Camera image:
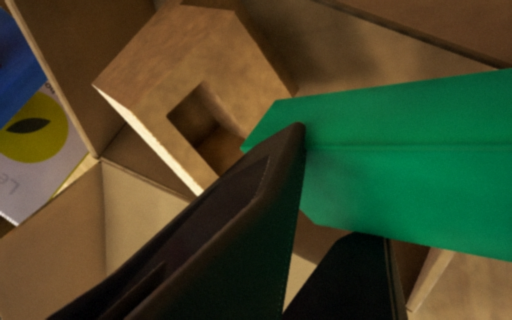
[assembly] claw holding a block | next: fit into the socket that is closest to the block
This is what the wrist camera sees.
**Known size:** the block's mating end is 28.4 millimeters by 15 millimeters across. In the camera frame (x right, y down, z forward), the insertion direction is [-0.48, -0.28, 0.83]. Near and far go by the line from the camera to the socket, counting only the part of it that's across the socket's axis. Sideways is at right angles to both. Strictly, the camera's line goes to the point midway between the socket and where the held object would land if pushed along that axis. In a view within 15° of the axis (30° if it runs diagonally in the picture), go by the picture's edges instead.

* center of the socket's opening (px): (213, 130)
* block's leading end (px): (295, 163)
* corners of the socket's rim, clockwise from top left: (165, 116), (204, 78), (256, 144), (220, 179)
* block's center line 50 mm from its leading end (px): (485, 171)
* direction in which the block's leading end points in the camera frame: [-0.53, -0.02, 0.85]
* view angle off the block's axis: 36 degrees
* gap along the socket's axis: 56.9 mm
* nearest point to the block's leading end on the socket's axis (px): (311, 186)
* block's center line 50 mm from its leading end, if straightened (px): (468, 254)

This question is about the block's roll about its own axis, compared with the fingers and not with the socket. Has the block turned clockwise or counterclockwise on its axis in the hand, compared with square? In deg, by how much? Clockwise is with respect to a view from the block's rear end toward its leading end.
counterclockwise, 3 degrees

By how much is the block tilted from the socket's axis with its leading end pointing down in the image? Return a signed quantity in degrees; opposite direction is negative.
15

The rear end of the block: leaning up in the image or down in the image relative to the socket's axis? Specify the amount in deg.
up, 15 degrees

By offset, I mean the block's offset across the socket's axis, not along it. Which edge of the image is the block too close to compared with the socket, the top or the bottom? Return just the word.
top

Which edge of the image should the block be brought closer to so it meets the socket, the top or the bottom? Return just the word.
bottom

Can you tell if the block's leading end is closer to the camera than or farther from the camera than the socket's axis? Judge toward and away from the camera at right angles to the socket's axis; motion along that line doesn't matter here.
closer

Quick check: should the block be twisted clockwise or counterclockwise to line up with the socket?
clockwise
